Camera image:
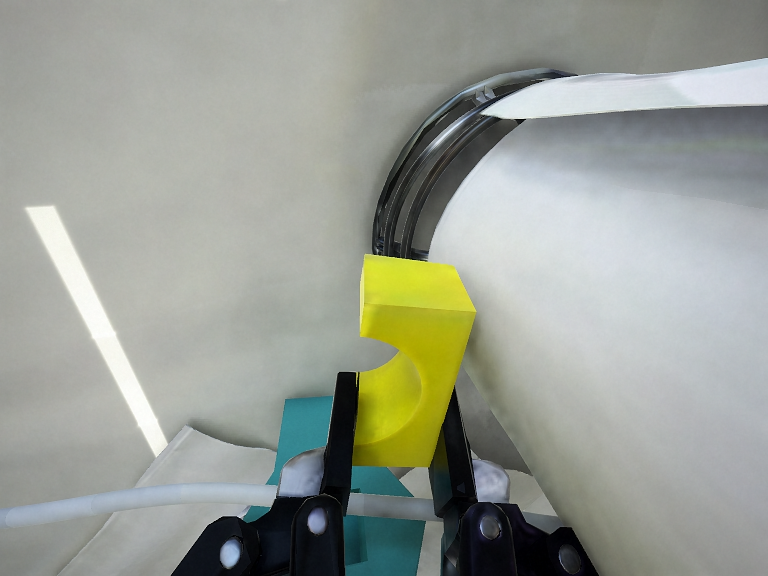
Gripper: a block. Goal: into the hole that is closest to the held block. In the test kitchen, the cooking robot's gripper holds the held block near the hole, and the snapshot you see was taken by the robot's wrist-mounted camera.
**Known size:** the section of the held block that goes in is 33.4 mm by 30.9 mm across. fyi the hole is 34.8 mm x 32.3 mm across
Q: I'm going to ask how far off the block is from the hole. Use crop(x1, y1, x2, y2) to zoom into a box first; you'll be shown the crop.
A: crop(150, 126, 600, 576)
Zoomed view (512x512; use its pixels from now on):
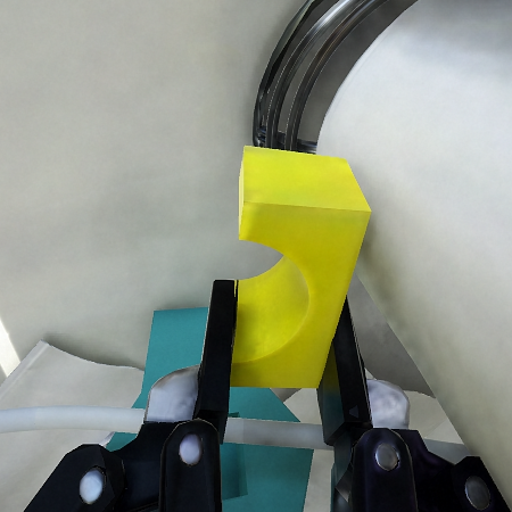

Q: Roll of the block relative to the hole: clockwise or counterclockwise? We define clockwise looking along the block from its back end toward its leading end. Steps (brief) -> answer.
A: Across its leading end, its midline runs from (223, 339) to (316, 344)
Matched to the hole, that would run from (224, 346) to (314, 337)
So it's rolled about 11° clockwise
Answer: Clockwise

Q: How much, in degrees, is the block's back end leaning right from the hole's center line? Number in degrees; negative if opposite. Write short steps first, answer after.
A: Leading end at (270, 342)
50 mm back along its center line: (297, 212)
If it were straight, that would be at (297, 212)
The difference has a component of 0.2 px left
At about 3.72 px/mm, that's 0.2 / 3.72 = 0.1 mm
Its back end leans asin(0.1 / 50) = 0° that way
Answer: 0

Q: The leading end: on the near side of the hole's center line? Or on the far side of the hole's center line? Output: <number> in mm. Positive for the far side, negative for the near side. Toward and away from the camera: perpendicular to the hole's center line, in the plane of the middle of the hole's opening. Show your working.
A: Leading end at (270, 342), hole at (209, 455)
Gap along the axis ≈ 82.1 mm
Pushed straight in, it lands at (243, 476)
Its miss has a component of 14.8 px to the near side
Scale that way ≈ 2.58 px/mm
Offset = 14.8 / 2.58 = 5.7 mm
Answer: -5.7

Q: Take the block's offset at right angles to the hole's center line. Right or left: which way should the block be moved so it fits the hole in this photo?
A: left

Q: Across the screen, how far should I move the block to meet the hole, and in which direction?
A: 15.6 mm to the left

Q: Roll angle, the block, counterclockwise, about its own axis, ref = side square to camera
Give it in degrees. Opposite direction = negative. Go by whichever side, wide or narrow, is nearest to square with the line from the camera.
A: +13

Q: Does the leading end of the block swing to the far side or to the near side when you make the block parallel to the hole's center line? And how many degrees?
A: 0 deg

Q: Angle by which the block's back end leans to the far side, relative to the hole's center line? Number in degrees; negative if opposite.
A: 0
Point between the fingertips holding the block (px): (275, 297)
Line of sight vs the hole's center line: 27 deg
